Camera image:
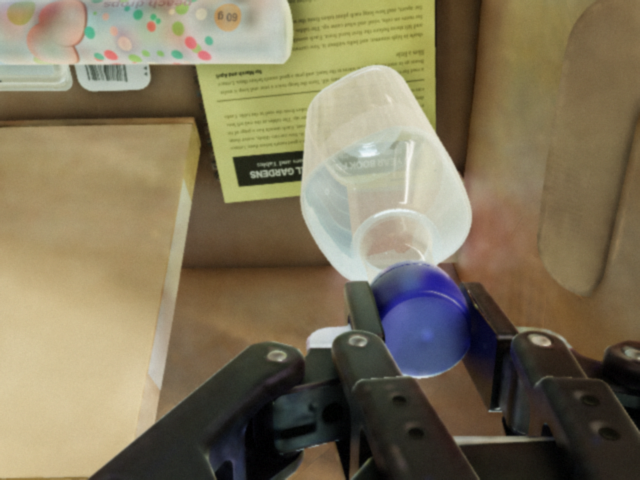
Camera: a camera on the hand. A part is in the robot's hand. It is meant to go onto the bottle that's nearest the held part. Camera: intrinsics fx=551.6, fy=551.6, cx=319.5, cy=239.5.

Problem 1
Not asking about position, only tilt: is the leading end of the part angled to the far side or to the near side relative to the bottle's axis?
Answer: Far side
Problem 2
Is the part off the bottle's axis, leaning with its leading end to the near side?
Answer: No
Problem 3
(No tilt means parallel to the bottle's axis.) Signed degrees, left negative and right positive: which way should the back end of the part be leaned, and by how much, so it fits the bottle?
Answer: -2°
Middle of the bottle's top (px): [402, 277]
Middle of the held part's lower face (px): [409, 300]
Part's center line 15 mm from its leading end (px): [418, 325]
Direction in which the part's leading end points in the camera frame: [-0.01, -0.37, 0.93]
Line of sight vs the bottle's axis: 34°
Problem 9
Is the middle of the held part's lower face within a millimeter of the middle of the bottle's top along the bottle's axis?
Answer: No
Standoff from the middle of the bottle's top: 13.4 mm
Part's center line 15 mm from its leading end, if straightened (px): [417, 330]
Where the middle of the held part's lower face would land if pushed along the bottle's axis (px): [404, 277]
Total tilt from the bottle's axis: 7°
